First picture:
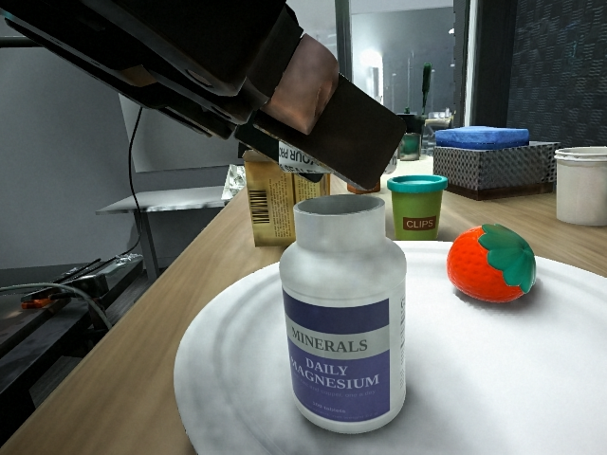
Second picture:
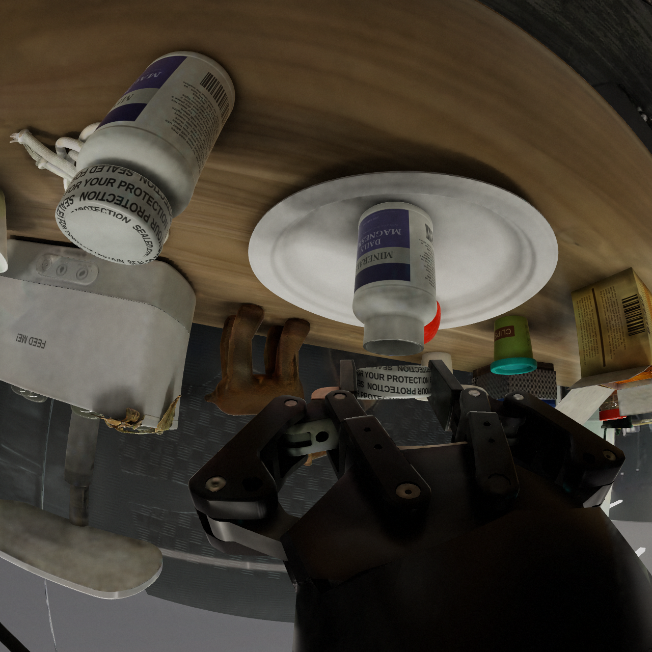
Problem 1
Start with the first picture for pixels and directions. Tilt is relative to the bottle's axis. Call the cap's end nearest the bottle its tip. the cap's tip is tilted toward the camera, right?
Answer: yes
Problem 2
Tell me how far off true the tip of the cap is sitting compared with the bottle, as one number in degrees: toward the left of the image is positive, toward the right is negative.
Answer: 5°
